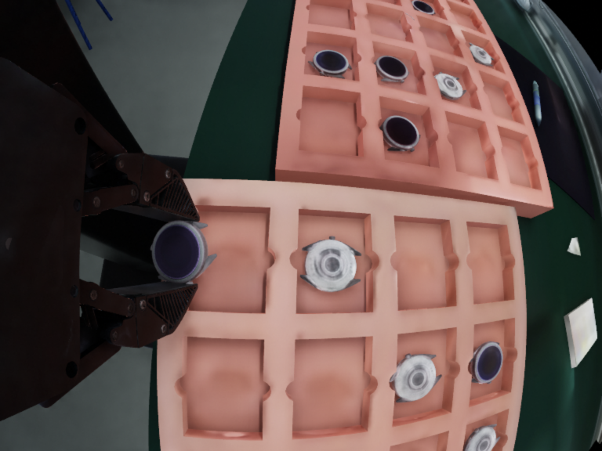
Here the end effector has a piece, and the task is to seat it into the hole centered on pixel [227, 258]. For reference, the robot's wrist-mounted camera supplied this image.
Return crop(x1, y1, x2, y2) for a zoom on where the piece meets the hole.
crop(60, 110, 340, 390)
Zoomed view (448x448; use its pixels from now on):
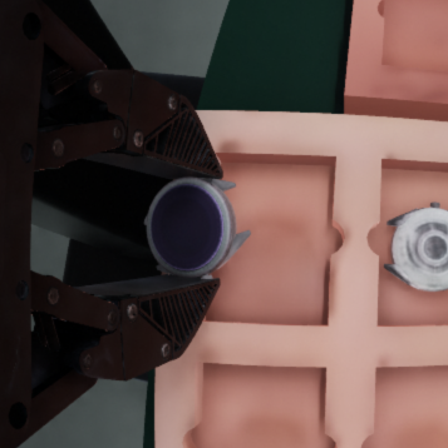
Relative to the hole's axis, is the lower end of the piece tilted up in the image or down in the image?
Up
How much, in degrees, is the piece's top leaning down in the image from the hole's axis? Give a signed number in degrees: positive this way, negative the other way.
9
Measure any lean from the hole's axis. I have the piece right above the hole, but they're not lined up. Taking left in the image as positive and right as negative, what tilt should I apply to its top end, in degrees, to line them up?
-14°
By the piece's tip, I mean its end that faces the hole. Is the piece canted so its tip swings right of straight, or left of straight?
Right
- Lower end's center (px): (196, 227)
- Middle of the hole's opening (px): (267, 237)
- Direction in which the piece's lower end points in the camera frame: [0.11, 0.11, 0.99]
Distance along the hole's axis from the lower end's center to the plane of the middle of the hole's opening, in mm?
Can't tell exactly when looking along the axis: about 1 to 24 mm. A side view would help.
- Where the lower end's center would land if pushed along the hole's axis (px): (205, 233)
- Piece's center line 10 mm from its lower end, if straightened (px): (190, 223)
